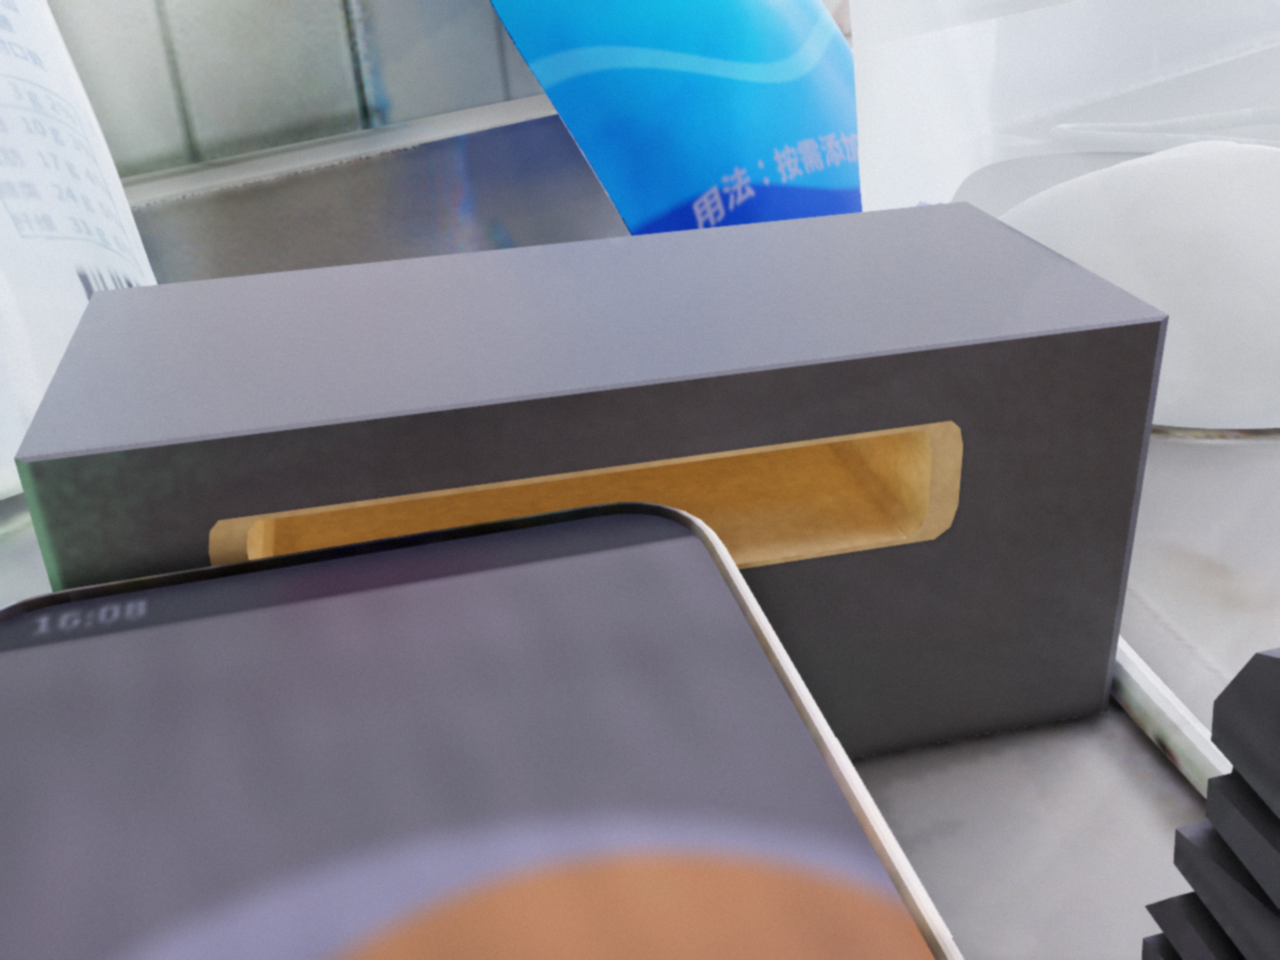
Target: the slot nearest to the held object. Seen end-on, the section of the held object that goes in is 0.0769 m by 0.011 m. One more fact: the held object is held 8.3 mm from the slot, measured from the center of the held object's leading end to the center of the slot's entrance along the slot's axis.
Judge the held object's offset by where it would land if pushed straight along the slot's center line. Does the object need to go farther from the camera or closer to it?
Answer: Farther from the camera, by 6.7 mm.

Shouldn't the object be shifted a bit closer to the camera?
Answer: No

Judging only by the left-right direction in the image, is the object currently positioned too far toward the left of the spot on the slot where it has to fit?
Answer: Yes

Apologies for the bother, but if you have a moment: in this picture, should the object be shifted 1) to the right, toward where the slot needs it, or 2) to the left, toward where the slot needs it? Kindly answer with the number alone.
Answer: 1
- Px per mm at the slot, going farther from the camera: 7.4
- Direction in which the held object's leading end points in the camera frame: [-0.26, -0.51, 0.82]
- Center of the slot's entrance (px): (608, 529)
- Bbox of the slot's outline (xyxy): [241, 428, 934, 636]

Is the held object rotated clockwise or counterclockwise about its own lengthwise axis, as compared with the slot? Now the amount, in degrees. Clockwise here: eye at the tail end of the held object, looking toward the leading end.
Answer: 0 degrees
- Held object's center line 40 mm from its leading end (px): (386, 860)
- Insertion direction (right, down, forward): [-0.22, -0.44, 0.87]

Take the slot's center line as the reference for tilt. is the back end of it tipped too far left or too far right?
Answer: right
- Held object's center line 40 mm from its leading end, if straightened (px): (361, 832)
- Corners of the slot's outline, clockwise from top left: (241, 523), (934, 428), (926, 535), (264, 636)
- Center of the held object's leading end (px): (349, 577)

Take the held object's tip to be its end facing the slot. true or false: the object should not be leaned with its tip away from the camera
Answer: false

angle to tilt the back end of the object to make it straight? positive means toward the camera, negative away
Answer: +5°
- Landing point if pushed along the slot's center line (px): (347, 540)
